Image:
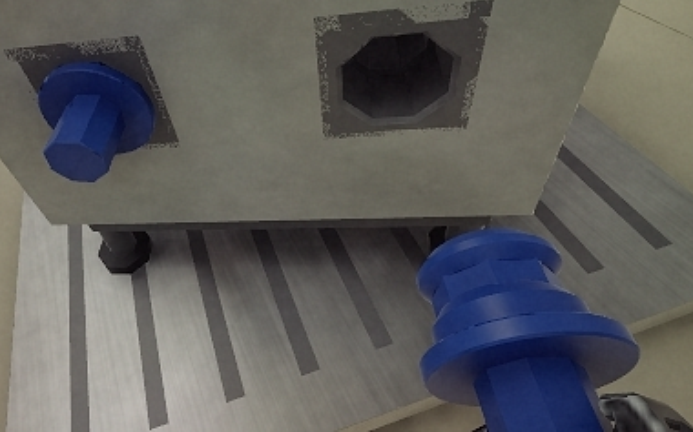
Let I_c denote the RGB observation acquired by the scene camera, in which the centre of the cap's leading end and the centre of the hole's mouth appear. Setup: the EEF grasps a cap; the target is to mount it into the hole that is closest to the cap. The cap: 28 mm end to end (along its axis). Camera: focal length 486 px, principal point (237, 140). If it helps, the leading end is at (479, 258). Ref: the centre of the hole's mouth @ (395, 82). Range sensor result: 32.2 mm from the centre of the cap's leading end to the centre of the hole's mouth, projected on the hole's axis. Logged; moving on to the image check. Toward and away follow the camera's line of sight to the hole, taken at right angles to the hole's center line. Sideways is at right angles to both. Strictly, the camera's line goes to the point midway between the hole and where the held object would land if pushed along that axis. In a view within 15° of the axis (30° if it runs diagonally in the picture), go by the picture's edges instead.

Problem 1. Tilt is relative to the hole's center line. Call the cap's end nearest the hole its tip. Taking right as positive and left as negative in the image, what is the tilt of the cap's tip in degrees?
-5.7°
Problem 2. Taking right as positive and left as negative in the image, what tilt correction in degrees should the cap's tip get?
5.7°
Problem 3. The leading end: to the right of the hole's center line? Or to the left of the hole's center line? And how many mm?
6 mm right
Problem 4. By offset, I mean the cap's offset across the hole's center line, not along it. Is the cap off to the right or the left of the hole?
It's off to the right.
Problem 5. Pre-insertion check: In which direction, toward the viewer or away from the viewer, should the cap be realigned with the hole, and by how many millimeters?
Toward the viewer, 7 mm
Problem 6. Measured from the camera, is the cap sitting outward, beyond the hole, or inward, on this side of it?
Outward
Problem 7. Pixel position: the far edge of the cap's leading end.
(484, 286)
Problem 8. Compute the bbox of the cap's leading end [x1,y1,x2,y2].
[415, 221, 547, 288]
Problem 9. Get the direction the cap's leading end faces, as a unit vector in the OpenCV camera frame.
[0.00, -0.71, 0.71]
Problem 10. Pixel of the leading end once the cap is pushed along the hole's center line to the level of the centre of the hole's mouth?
(437, 103)
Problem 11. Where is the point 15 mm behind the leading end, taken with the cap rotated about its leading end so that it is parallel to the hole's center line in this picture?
(511, 371)
